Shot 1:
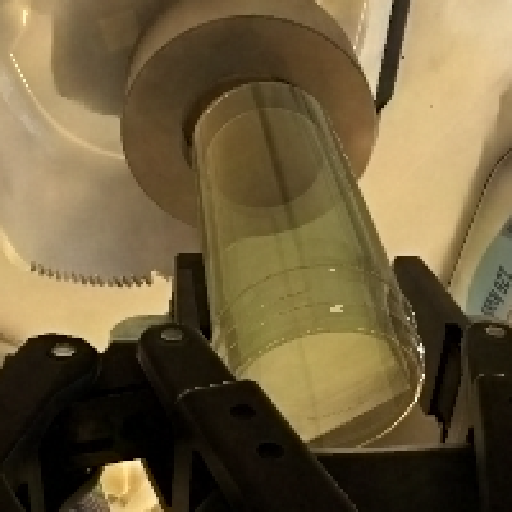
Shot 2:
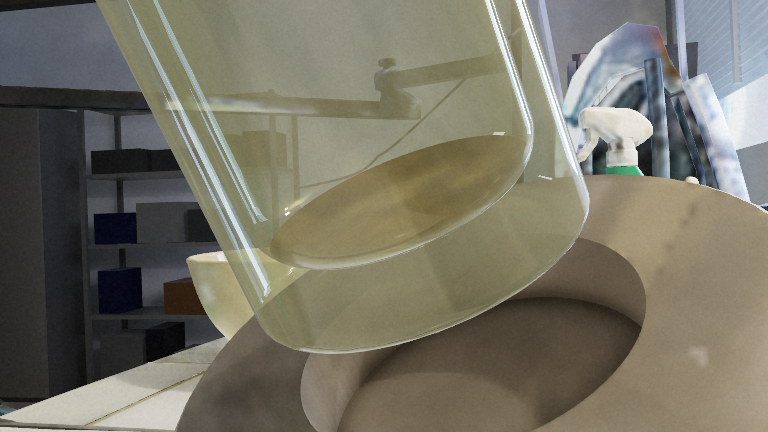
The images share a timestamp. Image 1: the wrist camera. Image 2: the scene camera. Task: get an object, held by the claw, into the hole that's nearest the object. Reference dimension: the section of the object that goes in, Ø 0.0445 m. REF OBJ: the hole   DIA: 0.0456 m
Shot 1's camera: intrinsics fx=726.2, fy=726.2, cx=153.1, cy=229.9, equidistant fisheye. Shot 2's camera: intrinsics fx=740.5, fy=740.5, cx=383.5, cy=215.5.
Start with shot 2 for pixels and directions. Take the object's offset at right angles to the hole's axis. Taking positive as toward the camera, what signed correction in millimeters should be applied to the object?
+4.1 mm
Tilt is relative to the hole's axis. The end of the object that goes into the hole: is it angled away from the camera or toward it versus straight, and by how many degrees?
Toward the camera, 4°
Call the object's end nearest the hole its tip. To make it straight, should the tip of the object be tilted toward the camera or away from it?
The tip should be tilted 4° away from the camera.
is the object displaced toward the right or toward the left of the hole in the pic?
toward the left
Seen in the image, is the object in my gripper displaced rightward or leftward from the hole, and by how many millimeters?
Leftward, 1.6 mm
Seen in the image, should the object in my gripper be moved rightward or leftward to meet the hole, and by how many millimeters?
Rightward, 1.6 mm
